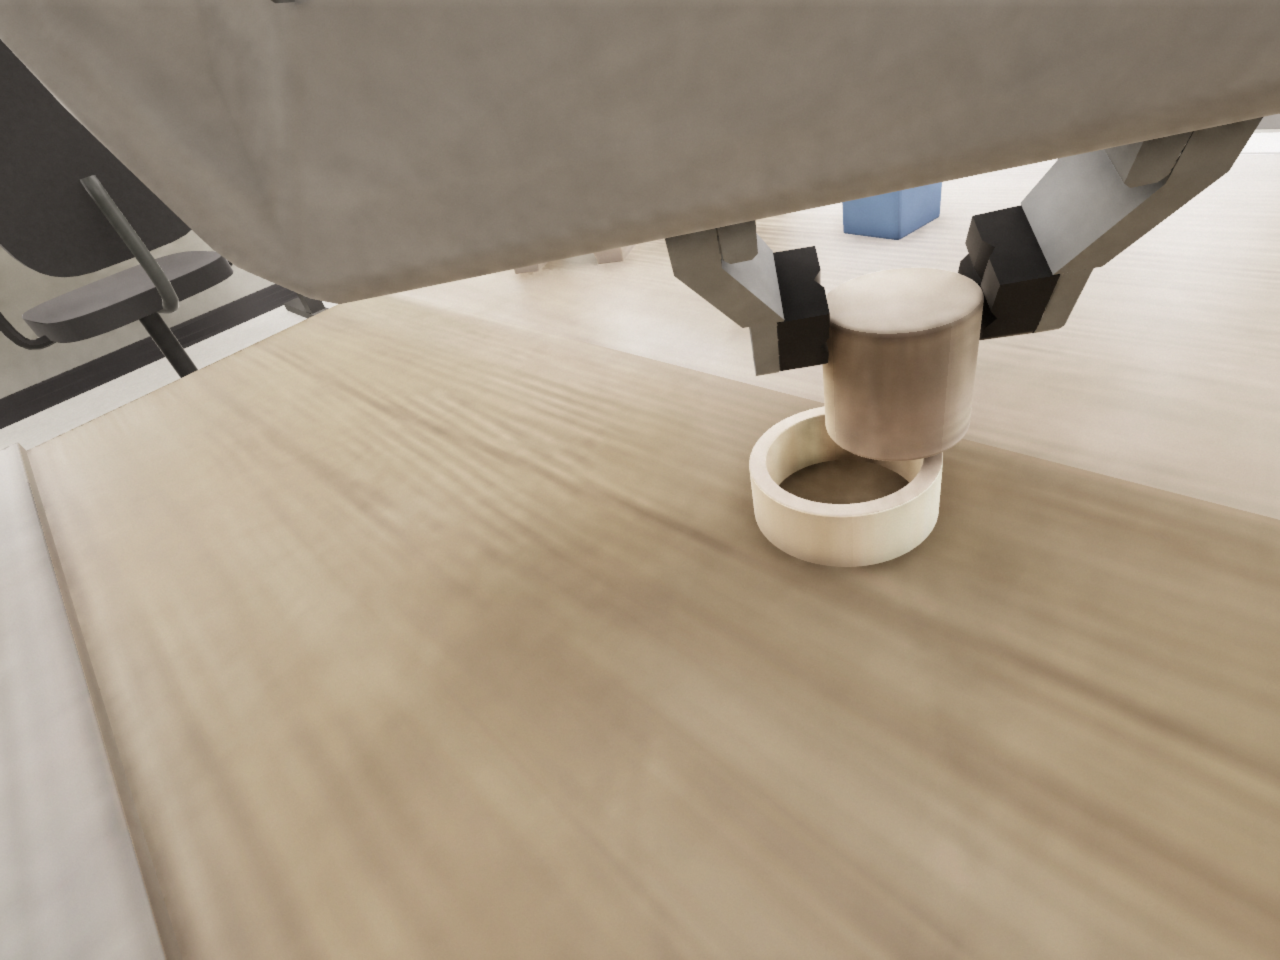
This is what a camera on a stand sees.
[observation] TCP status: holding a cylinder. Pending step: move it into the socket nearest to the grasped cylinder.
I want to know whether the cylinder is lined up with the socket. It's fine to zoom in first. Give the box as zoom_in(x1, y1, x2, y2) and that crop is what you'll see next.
zoom_in(670, 60, 1180, 570)
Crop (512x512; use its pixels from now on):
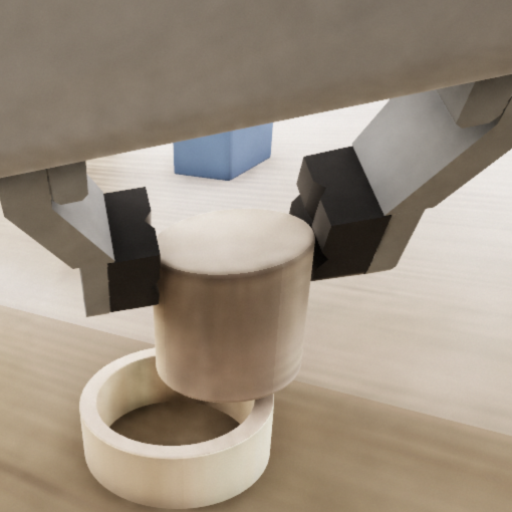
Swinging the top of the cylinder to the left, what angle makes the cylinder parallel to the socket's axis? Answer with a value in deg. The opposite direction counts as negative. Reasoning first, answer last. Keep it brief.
Bottom at x=225, y=363
20 mm back along its center line: x=228, y=280
If it were straight, that would be at x=228, y=280
The difference has a component of 0.5 px to the left
At about 5.42 px/mm, that's 0.5 / 5.42 = 0.1 mm
Its top leans asin(0.1 / 20) = 0° that way
Answer: 0
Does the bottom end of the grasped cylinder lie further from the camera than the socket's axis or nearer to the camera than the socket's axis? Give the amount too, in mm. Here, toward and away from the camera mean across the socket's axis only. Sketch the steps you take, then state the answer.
Bottom at x=225, y=363, socket at x=171, y=396
Gap along the axis ≈ 3.0 mm
Pushed straight in, it lands at x=225, y=374
Its miss has a component of 20.4 px further from the camera
Scale that way ≈ 2.68 px/mm
Offset = 20.4 / 2.68 = 7.6 mm
Answer: 7.6 mm further
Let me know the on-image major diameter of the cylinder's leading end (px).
144
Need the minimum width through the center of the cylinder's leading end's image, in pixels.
76
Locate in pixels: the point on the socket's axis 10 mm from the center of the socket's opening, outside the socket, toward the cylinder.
x=170, y=357
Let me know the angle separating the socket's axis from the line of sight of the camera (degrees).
53
